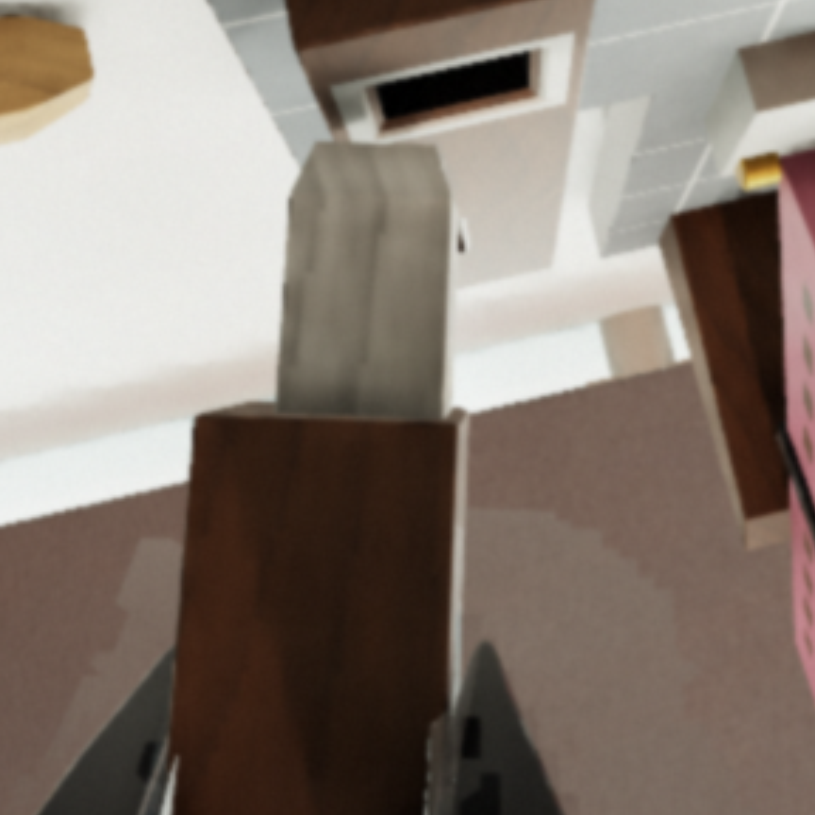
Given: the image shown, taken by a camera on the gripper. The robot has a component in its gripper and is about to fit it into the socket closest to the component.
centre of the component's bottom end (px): (381, 151)
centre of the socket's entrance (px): (457, 95)
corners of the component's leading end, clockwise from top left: (305, 139), (443, 144), (450, 161), (324, 157)
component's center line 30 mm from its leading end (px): (355, 658)
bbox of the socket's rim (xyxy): [366, 49, 541, 136]
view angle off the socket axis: 76°
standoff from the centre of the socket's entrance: 3.3 mm
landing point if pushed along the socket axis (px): (371, 103)
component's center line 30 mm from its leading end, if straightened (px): (482, 651)
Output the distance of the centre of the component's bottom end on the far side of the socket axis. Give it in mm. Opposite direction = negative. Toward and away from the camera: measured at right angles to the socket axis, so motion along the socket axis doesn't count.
-2.9
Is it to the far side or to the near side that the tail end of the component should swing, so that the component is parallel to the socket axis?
near side
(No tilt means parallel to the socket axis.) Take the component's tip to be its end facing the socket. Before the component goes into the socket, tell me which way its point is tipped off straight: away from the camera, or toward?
Toward
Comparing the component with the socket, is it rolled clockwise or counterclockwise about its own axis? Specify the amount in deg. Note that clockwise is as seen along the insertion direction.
counterclockwise, 1°
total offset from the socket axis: 6.3 mm
